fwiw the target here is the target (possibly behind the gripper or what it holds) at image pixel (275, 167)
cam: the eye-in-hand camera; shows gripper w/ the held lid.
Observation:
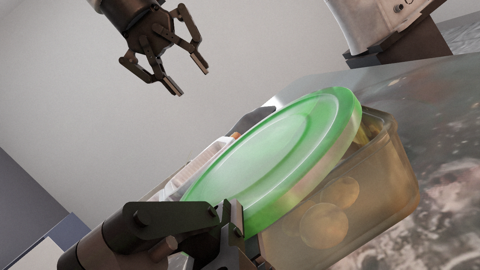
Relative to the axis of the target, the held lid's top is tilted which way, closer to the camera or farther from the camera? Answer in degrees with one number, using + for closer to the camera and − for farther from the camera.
0

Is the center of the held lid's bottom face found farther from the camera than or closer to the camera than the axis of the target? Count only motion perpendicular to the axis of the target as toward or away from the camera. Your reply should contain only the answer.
Farther
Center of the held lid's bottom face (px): (258, 163)
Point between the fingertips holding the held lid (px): (234, 225)
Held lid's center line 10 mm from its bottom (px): (252, 155)
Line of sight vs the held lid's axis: 72°
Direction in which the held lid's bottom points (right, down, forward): [0.62, 0.76, 0.19]
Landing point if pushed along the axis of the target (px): (265, 171)
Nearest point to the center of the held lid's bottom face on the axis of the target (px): (269, 159)
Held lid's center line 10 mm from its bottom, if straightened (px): (252, 155)
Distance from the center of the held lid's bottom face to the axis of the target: 14 mm
